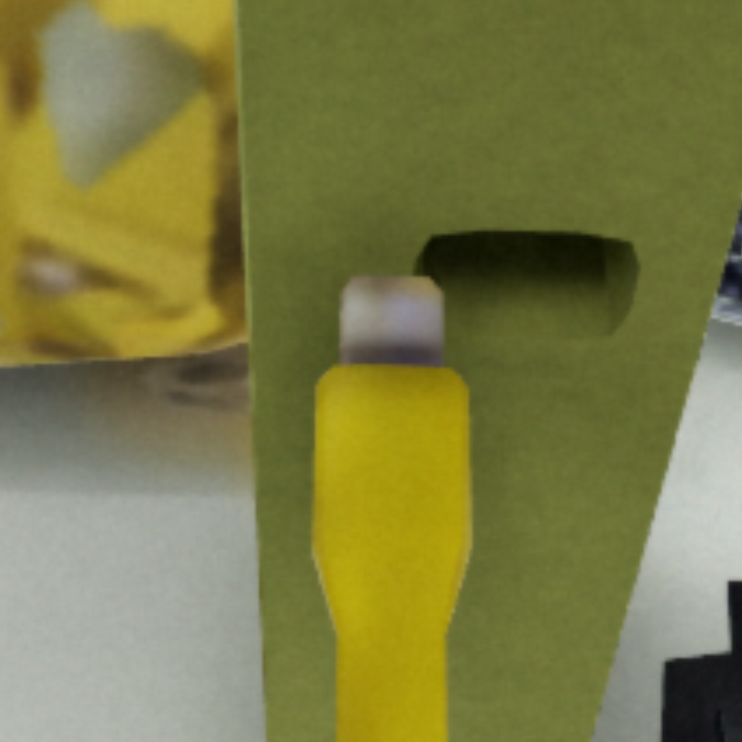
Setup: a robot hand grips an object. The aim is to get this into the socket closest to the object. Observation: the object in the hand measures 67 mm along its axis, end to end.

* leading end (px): (392, 282)
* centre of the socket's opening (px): (524, 287)
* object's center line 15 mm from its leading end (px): (391, 497)
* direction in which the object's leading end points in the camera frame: [0.00, -0.94, 0.35]
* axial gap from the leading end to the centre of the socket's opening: 6.2 mm
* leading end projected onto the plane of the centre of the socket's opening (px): (392, 213)
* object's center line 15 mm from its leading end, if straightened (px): (392, 469)

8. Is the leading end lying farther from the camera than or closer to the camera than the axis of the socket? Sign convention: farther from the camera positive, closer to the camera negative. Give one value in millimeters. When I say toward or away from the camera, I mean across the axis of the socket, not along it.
-7.2

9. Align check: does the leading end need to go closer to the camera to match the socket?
no

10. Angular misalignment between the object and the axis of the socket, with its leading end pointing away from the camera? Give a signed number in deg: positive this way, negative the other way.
-12.0

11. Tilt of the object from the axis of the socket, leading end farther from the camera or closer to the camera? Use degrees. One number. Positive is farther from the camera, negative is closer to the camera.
-12.0

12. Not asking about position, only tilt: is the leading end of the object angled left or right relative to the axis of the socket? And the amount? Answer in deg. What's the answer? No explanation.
0.7° right

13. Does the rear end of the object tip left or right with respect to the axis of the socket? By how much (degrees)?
0.7° left
